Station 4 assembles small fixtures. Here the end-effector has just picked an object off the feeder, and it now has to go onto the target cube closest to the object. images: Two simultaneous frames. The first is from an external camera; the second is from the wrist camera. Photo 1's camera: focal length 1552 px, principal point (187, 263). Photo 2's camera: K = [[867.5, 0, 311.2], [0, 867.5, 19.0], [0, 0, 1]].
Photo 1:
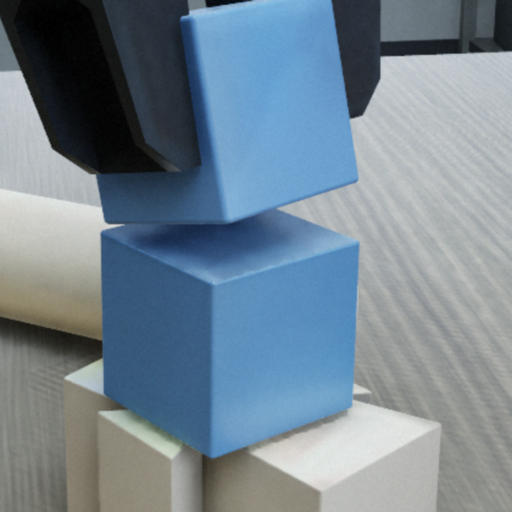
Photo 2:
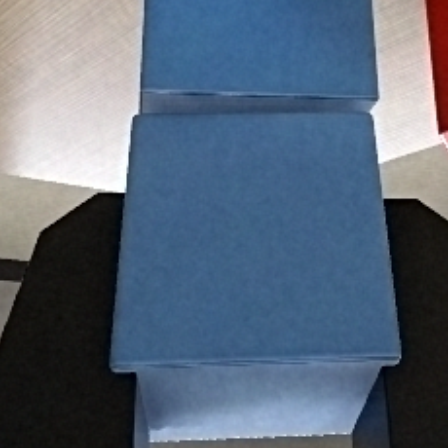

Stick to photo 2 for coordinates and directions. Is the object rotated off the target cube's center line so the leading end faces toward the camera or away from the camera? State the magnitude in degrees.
13.7 degrees away
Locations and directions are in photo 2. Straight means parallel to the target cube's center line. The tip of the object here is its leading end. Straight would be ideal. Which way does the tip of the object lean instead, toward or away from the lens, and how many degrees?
Away from the lens, 13.7°
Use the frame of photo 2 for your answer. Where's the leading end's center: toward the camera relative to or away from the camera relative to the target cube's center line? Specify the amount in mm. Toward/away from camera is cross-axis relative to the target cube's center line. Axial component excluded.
0.2 mm away
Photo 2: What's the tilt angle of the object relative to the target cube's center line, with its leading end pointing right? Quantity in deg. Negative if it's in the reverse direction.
-0.6
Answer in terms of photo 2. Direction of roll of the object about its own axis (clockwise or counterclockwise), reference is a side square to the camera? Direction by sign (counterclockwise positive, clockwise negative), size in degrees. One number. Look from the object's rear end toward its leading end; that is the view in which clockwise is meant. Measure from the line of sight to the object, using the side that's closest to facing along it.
-1.3
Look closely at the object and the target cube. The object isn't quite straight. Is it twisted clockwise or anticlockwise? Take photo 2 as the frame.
anticlockwise
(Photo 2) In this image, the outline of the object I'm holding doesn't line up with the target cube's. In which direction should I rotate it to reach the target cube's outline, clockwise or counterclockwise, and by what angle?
Clockwise, 6.1°.
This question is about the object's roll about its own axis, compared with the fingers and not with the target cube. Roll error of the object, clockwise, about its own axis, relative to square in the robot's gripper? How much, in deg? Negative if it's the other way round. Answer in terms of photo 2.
-1.2
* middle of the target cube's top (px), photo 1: (228, 234)
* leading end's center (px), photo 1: (231, 203)
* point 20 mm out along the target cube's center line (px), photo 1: (228, 113)
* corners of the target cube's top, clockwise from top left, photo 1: (97, 230), (242, 193), (362, 237), (212, 282)
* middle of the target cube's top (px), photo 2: (248, 133)
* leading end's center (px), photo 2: (252, 169)
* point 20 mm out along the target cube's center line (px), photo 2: (248, 280)
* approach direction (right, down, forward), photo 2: [-0.03, -0.90, 0.44]
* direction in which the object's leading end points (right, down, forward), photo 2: [-0.05, -0.77, 0.64]
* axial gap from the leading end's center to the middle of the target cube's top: 5.1 mm
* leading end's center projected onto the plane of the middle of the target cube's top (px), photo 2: (252, 134)
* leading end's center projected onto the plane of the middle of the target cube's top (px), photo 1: (231, 233)
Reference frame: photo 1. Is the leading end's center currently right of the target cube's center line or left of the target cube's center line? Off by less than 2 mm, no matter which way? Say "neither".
neither
